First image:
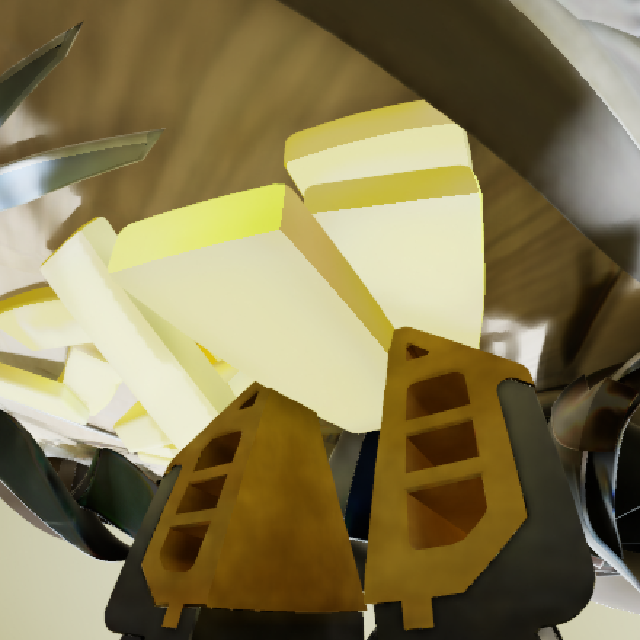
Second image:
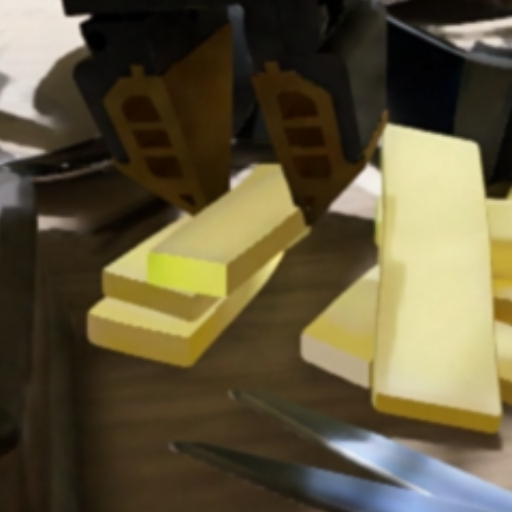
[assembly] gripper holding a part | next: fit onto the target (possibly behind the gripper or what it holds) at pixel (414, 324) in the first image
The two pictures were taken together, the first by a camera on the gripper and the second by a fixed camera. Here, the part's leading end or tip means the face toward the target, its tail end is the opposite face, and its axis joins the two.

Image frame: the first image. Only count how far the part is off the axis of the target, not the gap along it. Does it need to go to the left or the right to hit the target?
right

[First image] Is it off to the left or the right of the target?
left

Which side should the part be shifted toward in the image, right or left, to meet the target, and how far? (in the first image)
Right, 20.3 mm

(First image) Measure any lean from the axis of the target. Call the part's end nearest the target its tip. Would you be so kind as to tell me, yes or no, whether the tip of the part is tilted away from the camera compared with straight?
No

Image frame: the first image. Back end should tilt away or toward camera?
toward

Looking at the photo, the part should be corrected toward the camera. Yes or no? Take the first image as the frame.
No

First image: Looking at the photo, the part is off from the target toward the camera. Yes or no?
Yes

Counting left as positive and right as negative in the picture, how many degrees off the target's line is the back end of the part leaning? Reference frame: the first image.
-10°
